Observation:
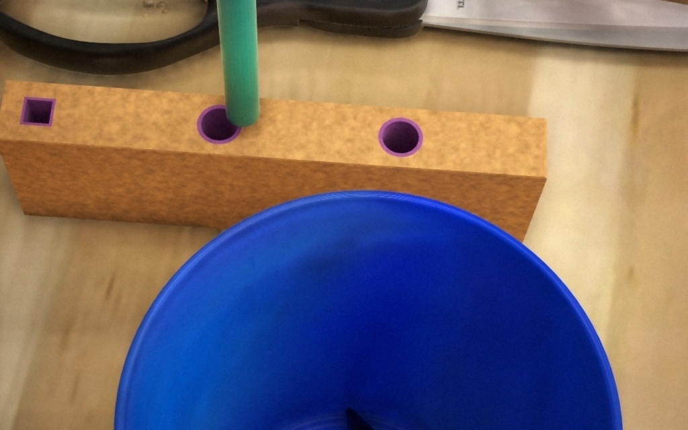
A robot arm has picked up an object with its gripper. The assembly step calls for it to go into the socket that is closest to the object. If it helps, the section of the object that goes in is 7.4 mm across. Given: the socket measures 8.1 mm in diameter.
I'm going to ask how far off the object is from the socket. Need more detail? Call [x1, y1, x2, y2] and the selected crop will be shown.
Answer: [160, 30, 310, 180]
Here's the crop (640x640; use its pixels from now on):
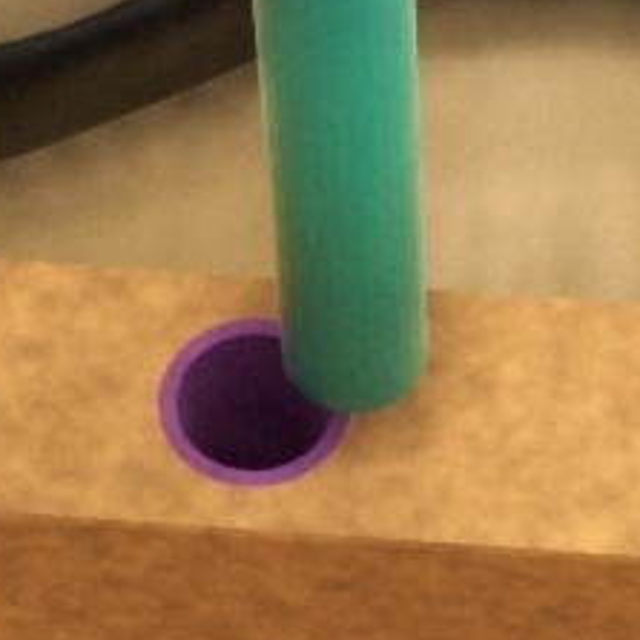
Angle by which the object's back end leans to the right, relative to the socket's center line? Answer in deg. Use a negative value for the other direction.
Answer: 0
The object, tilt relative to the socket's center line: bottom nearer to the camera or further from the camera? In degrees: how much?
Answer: 0°
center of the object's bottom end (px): (355,364)
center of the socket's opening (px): (254,402)
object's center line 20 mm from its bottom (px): (344,165)
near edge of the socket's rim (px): (259,471)
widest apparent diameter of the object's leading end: 141 px
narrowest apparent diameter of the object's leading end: 123 px
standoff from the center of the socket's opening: 2.7 mm
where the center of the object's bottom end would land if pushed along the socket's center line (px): (356,389)
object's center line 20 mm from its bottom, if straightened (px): (344,162)
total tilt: 0°
